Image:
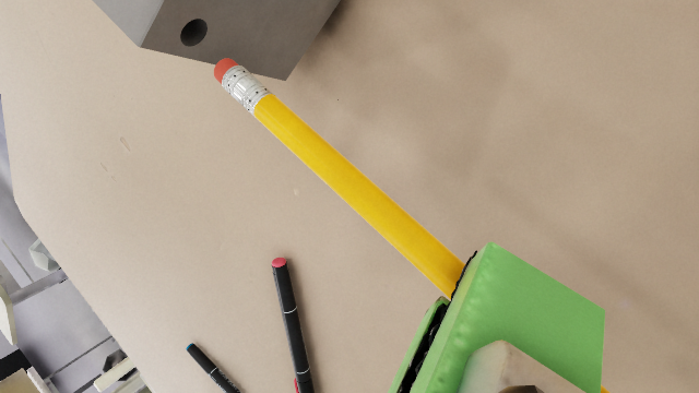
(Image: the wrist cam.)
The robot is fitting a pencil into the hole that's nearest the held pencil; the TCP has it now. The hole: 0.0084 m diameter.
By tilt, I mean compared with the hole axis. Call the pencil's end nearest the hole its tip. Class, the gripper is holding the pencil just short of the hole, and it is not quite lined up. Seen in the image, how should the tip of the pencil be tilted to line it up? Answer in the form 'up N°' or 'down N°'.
up 1.5°

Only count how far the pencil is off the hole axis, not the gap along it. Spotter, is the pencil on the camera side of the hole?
Yes

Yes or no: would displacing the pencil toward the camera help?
No

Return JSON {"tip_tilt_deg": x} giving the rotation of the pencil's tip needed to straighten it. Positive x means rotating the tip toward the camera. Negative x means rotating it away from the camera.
{"tip_tilt_deg": 7.1}
